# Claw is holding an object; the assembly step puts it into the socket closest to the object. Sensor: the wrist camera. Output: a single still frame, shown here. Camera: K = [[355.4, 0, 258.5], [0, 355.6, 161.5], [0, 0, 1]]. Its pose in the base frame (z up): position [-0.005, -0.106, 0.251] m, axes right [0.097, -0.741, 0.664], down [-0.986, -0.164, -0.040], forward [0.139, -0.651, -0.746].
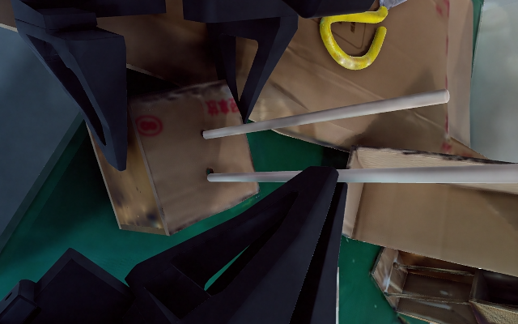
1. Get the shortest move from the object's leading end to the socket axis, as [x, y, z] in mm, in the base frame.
[3.4, -0.2, 0.0]
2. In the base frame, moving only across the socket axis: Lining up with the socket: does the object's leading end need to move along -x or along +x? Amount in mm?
3.4 mm +x
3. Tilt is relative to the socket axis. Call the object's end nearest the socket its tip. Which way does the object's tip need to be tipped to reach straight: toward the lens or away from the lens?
Toward the lens, by 7.1°.
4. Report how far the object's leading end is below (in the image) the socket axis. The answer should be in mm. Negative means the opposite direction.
+3.3
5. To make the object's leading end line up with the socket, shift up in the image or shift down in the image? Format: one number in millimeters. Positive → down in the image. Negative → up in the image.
-3.3
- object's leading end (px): [210, 177]
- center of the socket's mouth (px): [210, 172]
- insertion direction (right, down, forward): [-0.66, 0.04, 0.75]
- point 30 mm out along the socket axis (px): [241, 171]
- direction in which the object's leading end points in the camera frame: [-0.57, 0.04, 0.82]
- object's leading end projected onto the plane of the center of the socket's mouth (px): [209, 177]
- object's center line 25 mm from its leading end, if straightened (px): [235, 177]
